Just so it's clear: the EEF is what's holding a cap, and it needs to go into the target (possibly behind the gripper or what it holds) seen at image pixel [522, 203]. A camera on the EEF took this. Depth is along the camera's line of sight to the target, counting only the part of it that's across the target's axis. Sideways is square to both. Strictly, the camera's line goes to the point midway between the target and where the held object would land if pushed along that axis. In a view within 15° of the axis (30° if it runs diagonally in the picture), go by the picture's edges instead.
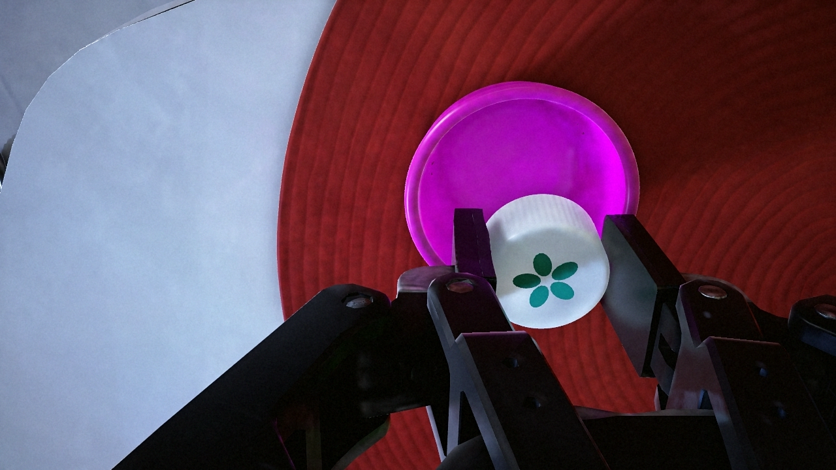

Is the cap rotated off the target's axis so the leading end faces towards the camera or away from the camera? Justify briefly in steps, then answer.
Leading end at (537, 244)
10 mm back along its center line: (543, 266)
If it were straight, that would be at (543, 262)
The difference has a component of 3.7 px away from the camera
At about 3.68 px/mm, that's 3.7 / 3.68 = 1.0 mm
Its back end leans asin(1.0 / 10) = 6° that way, so its leading end points towards the camera
Answer: towards

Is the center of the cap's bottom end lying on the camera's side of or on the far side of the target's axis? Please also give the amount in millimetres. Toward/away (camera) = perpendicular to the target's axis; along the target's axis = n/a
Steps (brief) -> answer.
Leading end at (537, 244), target at (522, 203)
Gap along the axis ≈ 4.9 mm
Pushed straight in, it lands at (534, 236)
Its miss has a component of 35.1 px away from the camera
Scale that way ≈ 3.55 px/mm
Offset = 35.1 / 3.55 = 9.9 mm
Answer: far side, 9.9 mm

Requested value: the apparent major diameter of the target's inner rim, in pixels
214 px

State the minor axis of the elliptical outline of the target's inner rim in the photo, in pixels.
195 px

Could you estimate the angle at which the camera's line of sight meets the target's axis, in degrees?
24 degrees

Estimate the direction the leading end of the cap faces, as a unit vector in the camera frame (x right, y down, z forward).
[0.00, -0.51, 0.86]
